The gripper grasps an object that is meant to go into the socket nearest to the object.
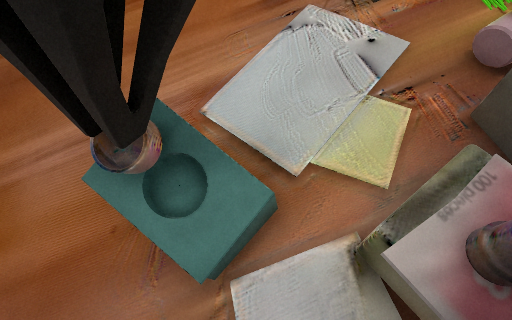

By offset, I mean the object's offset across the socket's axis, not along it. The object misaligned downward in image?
No
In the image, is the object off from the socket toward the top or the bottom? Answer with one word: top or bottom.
top
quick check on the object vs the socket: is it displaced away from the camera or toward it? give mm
away from the camera, 19.8 mm
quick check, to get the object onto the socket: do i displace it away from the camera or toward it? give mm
toward the camera, 19.8 mm
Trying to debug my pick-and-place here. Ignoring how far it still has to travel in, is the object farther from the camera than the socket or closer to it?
Farther
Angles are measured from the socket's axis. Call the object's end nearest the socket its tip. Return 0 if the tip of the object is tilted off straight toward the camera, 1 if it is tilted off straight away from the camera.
0
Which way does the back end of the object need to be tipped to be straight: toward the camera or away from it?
The back end needs to be tipped toward the camera.
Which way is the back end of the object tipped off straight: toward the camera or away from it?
The back end is tipped away from the camera.
